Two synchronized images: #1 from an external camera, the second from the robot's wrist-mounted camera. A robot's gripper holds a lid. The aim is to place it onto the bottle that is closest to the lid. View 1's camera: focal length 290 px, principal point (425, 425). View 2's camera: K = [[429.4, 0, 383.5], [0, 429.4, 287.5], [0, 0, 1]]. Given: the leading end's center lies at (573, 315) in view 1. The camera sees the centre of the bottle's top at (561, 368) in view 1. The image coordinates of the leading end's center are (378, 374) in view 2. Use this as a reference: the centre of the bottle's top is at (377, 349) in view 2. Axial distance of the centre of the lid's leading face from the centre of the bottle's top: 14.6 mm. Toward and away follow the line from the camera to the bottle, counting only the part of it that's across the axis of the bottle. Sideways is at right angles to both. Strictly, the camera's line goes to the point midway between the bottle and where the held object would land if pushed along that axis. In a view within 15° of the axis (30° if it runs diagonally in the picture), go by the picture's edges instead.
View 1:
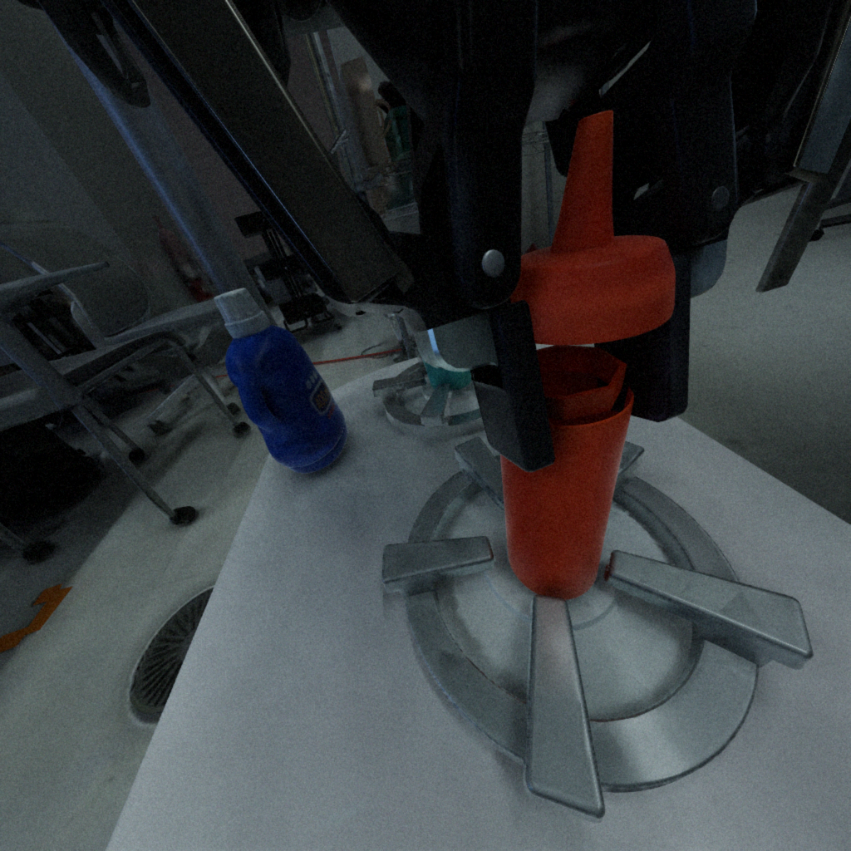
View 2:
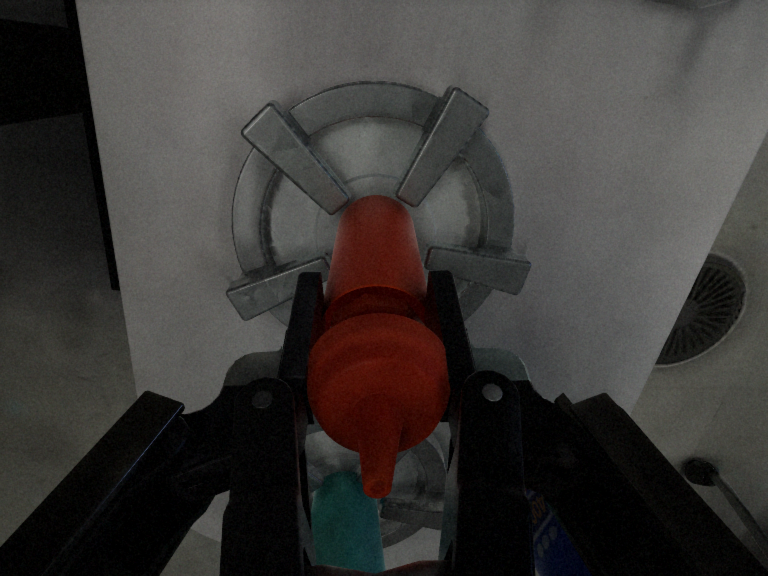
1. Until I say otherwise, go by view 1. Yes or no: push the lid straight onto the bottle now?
Yes. It's lined up and straight, so push it straight on.
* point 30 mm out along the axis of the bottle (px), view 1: (569, 236)
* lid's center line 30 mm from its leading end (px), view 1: (591, 134)
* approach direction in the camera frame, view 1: [0.22, 0.78, 0.59]
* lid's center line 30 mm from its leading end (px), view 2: (383, 475)
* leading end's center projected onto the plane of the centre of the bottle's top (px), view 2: (376, 341)
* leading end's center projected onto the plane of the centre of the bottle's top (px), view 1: (568, 371)
